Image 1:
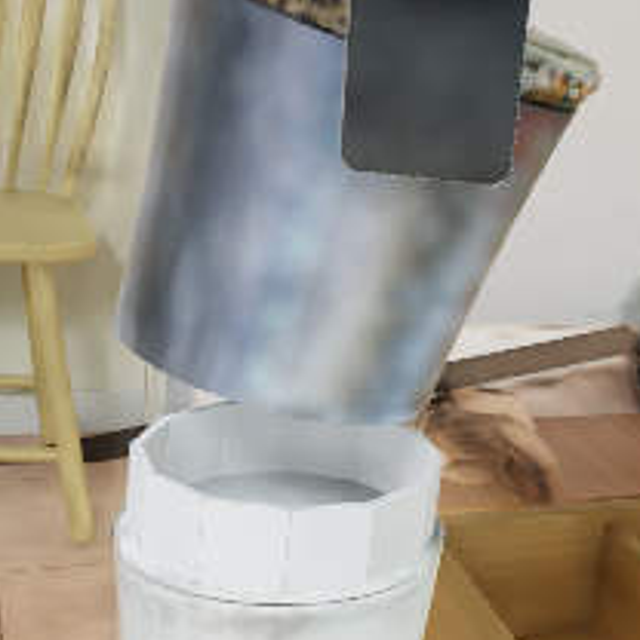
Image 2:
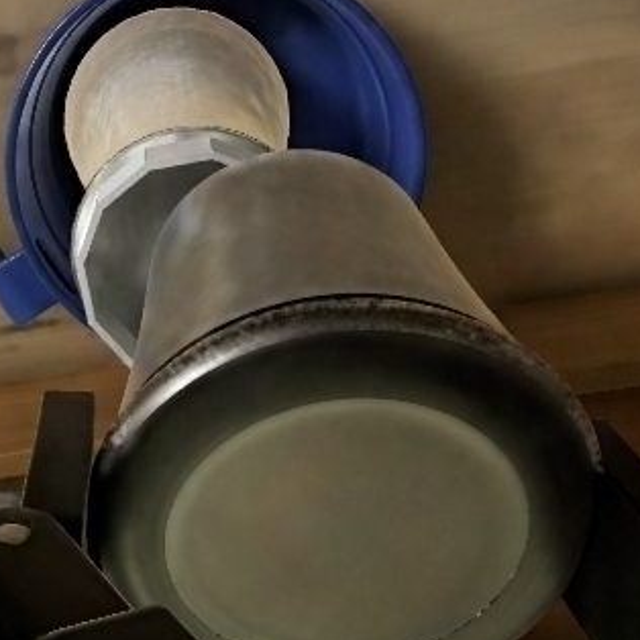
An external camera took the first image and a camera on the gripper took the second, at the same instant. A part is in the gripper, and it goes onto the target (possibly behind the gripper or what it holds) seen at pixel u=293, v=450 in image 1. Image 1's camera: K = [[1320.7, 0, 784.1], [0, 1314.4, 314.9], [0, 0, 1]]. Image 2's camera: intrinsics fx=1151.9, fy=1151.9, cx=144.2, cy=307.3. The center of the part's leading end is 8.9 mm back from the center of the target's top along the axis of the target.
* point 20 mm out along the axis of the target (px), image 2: (205, 313)
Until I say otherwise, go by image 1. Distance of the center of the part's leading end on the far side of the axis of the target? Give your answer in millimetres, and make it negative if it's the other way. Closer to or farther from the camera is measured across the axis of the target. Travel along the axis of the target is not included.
14.7
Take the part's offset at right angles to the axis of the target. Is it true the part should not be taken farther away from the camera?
Yes
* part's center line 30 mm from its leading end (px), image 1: (336, 185)
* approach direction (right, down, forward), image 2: [0.00, -0.34, 0.94]
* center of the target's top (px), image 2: (199, 273)
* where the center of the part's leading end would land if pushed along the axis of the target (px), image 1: (272, 414)
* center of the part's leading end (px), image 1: (276, 361)
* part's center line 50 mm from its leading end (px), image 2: (330, 472)
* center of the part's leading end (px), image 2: (290, 278)
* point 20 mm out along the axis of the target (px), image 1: (305, 324)
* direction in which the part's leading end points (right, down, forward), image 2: [0.00, -0.54, 0.84]
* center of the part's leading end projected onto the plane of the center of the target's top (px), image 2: (284, 262)
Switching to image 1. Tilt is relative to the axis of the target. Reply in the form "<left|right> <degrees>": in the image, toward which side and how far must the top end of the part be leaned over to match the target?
left 12
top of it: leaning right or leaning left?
right
